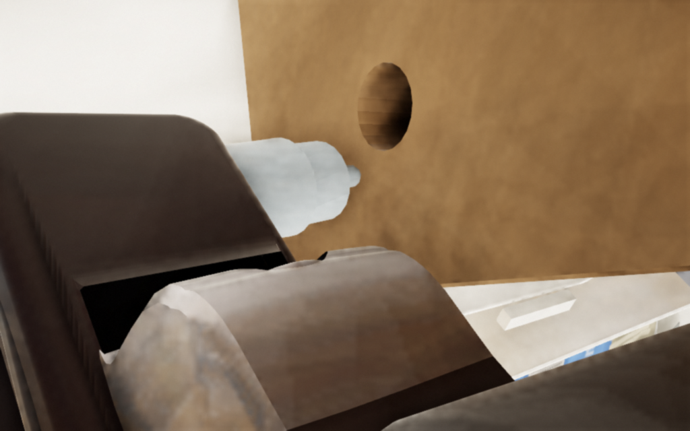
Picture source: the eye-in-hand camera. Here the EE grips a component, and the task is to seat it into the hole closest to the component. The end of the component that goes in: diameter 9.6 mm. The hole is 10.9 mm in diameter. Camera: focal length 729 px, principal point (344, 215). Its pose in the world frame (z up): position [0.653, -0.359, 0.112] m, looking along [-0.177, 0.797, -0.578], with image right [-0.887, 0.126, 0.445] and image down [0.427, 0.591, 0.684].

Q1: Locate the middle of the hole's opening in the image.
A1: (383, 106)

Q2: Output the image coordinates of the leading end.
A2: (357, 174)

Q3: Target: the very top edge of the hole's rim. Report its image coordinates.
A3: (384, 62)

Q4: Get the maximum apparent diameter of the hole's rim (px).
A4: 89

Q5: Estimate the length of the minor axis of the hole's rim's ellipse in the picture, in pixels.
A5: 54

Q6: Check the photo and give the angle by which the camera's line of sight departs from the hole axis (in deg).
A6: 52

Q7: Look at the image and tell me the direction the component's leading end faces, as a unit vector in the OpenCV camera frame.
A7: [0.68, -0.15, 0.72]

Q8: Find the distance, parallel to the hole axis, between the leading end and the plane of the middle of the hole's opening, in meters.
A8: 0.002 m

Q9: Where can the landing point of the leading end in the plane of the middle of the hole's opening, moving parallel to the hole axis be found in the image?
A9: (371, 174)

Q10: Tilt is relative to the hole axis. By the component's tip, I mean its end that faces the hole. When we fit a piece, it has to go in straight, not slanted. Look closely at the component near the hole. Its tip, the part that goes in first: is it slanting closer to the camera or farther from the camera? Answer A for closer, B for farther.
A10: B

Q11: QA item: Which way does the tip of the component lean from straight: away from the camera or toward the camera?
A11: The tip leans 12° away from the camera.

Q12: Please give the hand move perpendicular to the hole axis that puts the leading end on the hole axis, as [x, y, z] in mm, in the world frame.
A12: [-4.4, -6.9, -3.5]

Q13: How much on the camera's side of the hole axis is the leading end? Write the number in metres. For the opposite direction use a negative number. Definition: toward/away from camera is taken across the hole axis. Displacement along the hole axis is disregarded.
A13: -0.002

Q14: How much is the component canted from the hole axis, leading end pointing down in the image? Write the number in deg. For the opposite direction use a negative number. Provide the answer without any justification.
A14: -5

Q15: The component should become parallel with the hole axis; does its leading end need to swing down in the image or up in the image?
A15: down

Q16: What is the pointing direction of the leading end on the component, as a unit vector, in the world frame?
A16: [-0.79, 0.57, -0.21]

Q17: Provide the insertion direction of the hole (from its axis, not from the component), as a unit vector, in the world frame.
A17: [-0.84, 0.54, 0.00]

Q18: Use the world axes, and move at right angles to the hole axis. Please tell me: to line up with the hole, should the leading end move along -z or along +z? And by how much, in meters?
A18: 0.004 m -z
